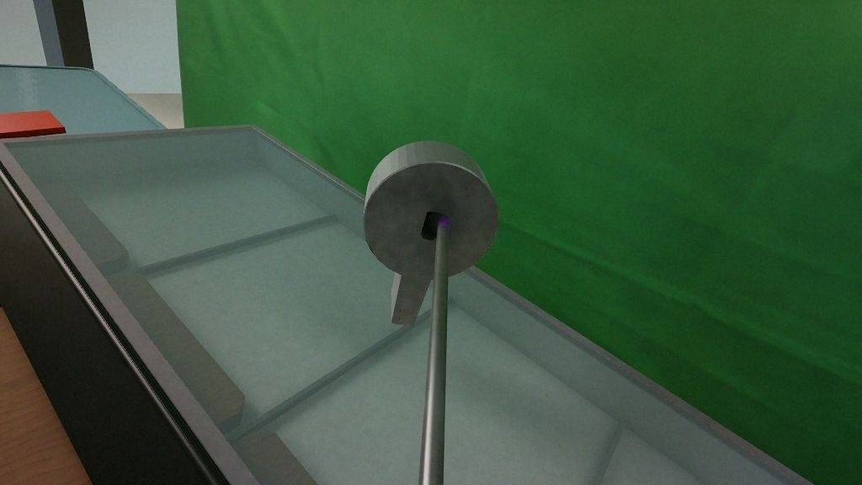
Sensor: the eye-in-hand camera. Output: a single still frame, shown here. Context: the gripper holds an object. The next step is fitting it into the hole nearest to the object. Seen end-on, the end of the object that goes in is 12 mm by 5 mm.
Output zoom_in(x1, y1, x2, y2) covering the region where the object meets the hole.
zoom_in(390, 200, 490, 300)
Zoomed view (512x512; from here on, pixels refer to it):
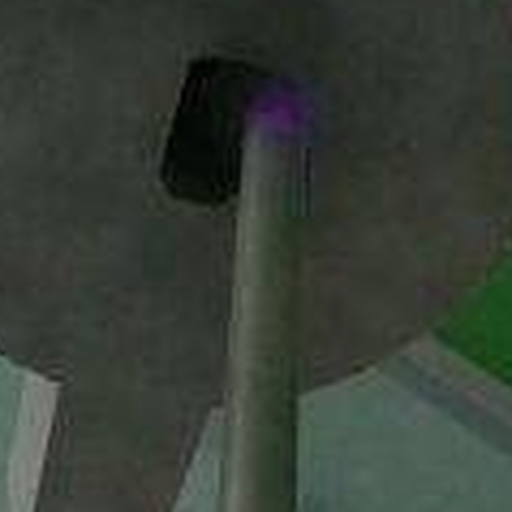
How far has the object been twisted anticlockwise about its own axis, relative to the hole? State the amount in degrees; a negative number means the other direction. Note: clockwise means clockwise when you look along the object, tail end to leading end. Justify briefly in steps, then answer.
Across its leading end, its midline runs from [251, 134] to [308, 130]
Matched to the hole, that would run from [252, 125] to [307, 139]
So it's rolled about 20° anticlockwise
Answer: 20
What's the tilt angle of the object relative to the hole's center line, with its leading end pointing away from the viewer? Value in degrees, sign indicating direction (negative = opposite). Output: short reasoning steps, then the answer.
Leading end at [280, 132]
50 mm back along its center line: [264, 490]
If it were straight, that would be at [358, 499]
The difference has a component of 22.0 px toward the viewer
At about 11.32 px/mm, that's 22.0 / 11.32 = 1.9 mm
Its tail end leans asin(1.9 / 50) = 2° that way, so its leading end points away from the viewer
Answer: 2
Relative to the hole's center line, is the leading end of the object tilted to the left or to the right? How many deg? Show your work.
Leading end at [280, 132]
50 mm back along its center line: [264, 490]
If it were straight, that would be at [358, 499]
The difference has a component of 90.9 px to the left
At about 14.63 px/mm, that's 90.9 / 14.63 = 6.2 mm
Its tail end leans asin(6.2 / 50) = 7° that way, so its leading end points to the right
Answer: right, 7°
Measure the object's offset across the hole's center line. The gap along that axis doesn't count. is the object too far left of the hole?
no
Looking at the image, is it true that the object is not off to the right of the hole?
No
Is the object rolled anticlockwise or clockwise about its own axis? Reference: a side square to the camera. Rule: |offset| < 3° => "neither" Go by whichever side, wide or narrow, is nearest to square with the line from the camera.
anticlockwise
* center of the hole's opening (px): [214, 133]
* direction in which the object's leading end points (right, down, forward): [0.05, -0.52, 0.85]
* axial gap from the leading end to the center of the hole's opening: 2.2 mm
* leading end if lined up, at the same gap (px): [216, 145]
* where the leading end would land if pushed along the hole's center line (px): [277, 120]
